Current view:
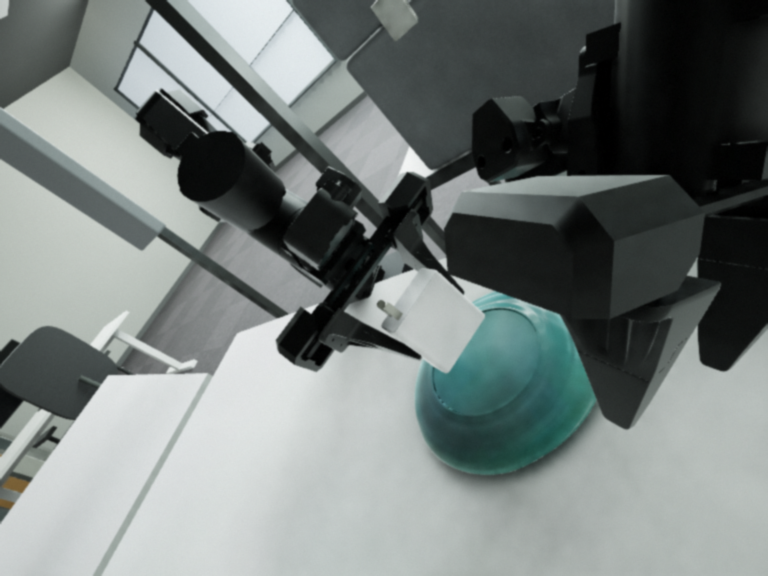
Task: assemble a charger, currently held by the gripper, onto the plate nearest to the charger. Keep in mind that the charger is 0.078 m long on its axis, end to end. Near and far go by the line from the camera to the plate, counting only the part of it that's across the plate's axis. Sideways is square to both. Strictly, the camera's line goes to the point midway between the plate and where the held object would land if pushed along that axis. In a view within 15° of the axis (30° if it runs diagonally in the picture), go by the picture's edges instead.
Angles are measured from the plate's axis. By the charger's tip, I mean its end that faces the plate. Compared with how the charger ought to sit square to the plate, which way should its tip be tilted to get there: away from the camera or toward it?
Away from the camera
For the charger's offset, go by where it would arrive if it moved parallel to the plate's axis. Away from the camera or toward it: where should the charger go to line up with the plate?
Toward it
